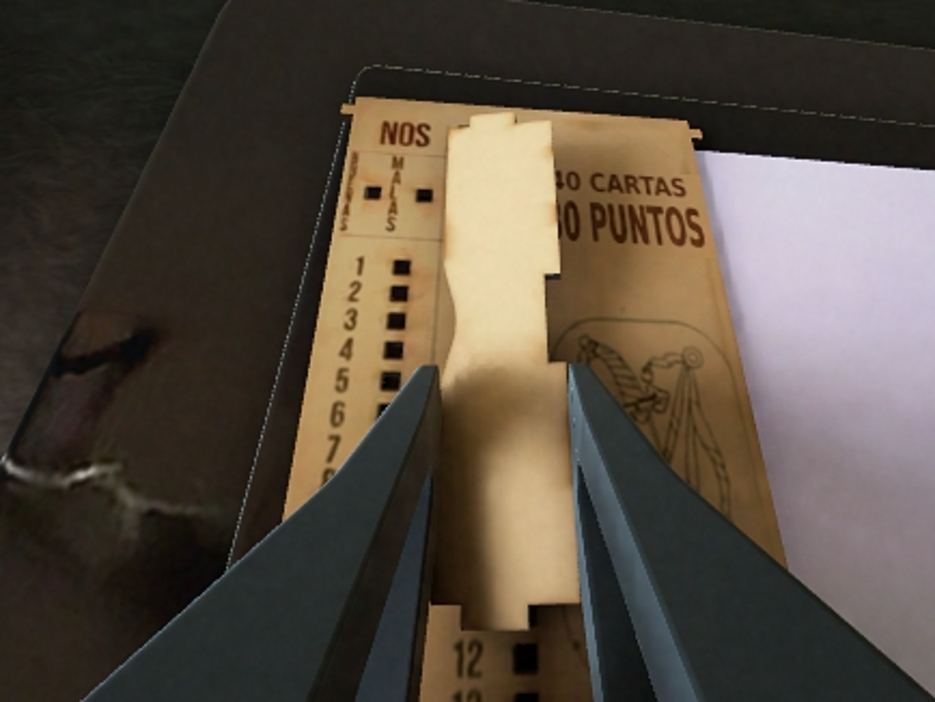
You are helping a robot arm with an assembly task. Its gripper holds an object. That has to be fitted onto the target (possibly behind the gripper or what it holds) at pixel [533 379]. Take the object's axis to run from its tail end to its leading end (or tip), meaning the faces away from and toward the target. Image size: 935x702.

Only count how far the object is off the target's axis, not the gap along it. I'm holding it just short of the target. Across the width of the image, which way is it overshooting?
To the left.

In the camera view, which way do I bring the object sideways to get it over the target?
To the right

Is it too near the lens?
No

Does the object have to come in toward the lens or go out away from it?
in

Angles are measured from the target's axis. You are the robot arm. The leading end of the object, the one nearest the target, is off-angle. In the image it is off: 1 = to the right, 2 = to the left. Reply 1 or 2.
1

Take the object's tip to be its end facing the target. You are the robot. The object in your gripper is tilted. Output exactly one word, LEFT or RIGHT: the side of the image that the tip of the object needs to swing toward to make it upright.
LEFT

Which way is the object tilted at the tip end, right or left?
Right

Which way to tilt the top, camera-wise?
Away from the camera.
